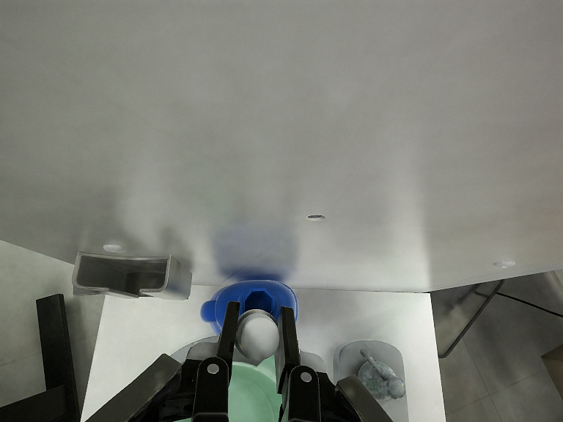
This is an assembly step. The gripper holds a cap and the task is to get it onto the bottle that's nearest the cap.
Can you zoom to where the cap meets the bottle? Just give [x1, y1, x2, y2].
[200, 240, 370, 410]
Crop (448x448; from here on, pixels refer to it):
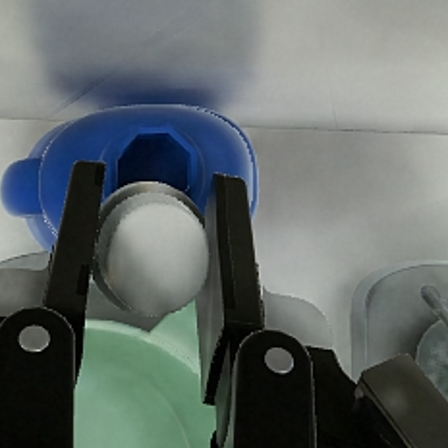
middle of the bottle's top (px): (154, 171)
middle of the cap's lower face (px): (146, 245)
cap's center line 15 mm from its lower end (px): (152, 251)
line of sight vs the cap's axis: 7°
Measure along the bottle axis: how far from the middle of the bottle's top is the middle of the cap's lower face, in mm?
Unclear from nearly end-on: probably 0 to 18 mm. A side view would settle it.
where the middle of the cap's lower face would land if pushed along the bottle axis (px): (146, 244)
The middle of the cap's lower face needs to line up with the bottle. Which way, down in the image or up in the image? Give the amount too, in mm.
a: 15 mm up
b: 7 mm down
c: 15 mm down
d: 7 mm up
a
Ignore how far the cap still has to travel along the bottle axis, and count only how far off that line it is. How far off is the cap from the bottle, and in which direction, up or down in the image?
15 mm down
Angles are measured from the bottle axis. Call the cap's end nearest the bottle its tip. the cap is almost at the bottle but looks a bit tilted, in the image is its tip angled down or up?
its tip is angled up.
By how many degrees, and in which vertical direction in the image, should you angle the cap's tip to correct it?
3° down
